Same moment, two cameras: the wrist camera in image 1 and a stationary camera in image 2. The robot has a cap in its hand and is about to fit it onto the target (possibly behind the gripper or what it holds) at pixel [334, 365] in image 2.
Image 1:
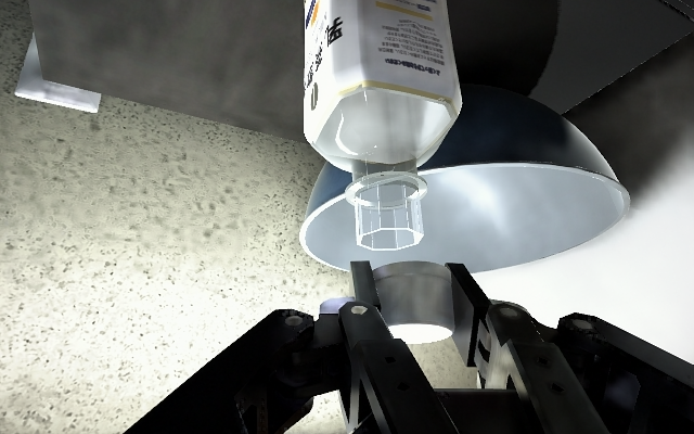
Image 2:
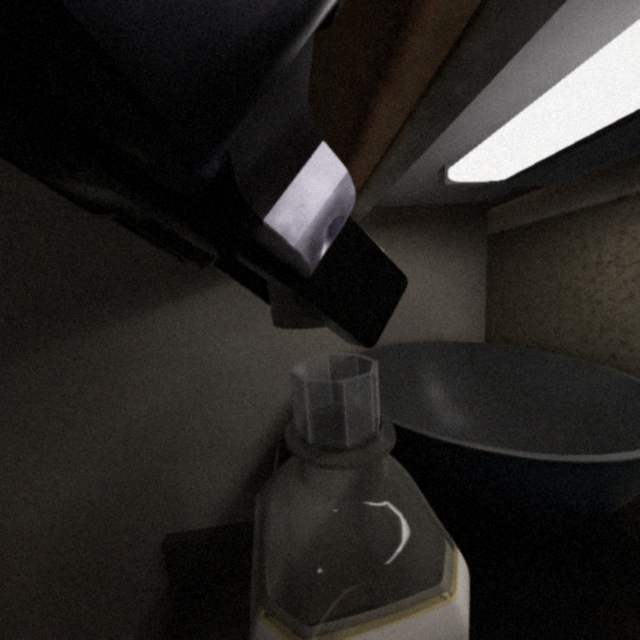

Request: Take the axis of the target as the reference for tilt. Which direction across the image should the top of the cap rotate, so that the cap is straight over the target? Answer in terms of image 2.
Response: Right

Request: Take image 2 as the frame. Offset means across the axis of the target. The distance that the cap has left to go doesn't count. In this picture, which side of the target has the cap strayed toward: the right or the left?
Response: It has strayed toward the left.

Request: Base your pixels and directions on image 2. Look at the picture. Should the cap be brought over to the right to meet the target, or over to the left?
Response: right

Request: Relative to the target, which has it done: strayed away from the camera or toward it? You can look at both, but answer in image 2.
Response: away

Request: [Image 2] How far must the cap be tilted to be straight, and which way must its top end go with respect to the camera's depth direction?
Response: 5.3 degrees, top end away from the camera
